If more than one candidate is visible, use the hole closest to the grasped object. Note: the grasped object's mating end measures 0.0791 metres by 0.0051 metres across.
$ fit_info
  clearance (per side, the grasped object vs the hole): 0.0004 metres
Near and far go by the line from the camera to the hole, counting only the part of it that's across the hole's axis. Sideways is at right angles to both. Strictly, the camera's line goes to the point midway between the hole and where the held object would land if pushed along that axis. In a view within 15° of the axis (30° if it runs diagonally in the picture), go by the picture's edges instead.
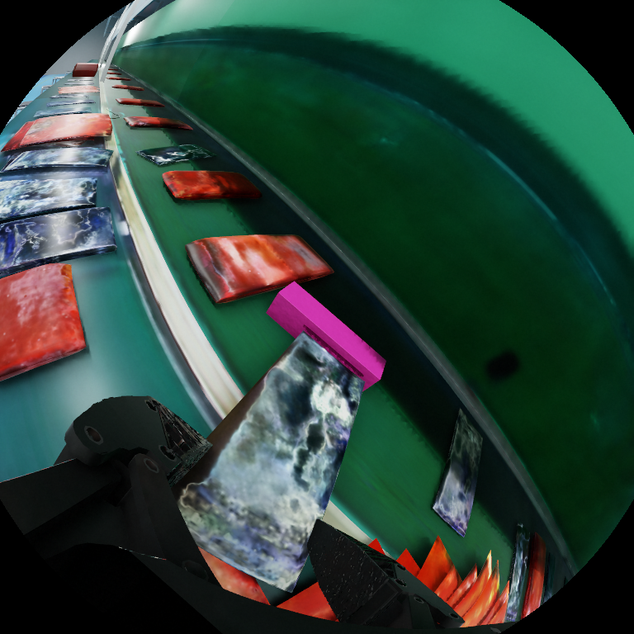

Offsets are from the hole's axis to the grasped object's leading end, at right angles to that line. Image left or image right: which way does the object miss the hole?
Image right
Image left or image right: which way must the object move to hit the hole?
Image left
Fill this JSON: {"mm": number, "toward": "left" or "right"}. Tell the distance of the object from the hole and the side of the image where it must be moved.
{"mm": 4, "toward": "left"}
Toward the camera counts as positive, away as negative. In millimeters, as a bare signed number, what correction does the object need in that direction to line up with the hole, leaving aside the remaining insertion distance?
-2
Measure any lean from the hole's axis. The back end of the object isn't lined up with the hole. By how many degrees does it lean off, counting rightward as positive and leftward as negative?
+2°
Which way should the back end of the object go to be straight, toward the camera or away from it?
Away from the camera, by 9°.
